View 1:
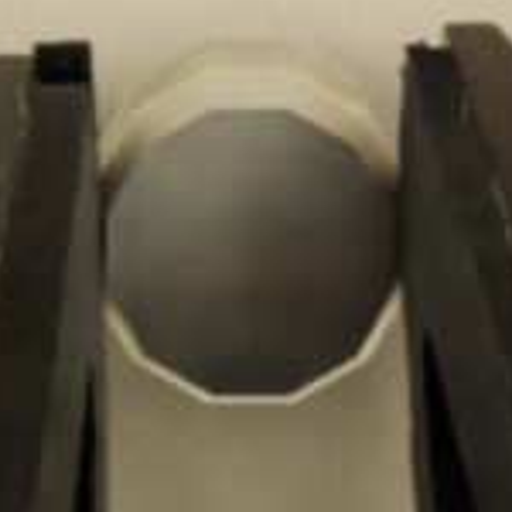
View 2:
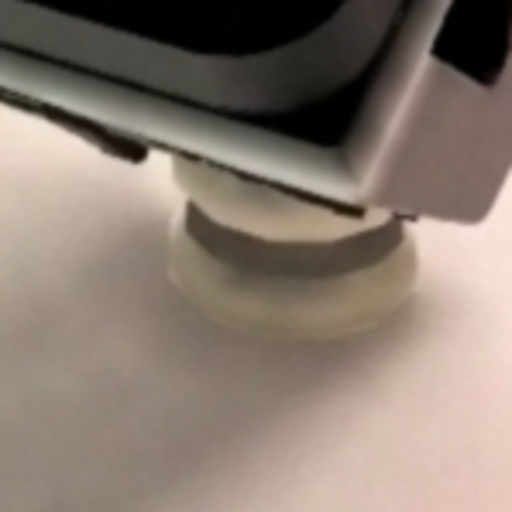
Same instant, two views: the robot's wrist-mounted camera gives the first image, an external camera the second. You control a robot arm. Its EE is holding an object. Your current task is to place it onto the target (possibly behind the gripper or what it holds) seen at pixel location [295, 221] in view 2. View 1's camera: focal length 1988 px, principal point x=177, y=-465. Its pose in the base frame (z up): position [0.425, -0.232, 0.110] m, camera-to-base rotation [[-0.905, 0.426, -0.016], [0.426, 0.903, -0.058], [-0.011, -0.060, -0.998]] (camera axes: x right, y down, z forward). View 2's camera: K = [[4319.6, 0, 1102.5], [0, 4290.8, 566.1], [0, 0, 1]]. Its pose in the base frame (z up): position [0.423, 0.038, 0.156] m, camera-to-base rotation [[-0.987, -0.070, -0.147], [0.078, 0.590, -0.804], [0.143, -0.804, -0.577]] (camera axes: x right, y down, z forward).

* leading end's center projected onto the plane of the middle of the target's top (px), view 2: x=296, y=219
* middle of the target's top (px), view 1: x=247, y=206
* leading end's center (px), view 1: x=248, y=220
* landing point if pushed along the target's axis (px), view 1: x=246, y=202
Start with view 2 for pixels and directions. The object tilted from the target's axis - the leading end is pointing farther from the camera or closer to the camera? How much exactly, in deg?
3 degrees farther
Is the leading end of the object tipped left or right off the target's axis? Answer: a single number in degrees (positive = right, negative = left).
+2
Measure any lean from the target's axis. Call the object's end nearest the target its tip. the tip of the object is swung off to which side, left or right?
right
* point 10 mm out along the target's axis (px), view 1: x=252, y=265
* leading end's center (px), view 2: x=297, y=176
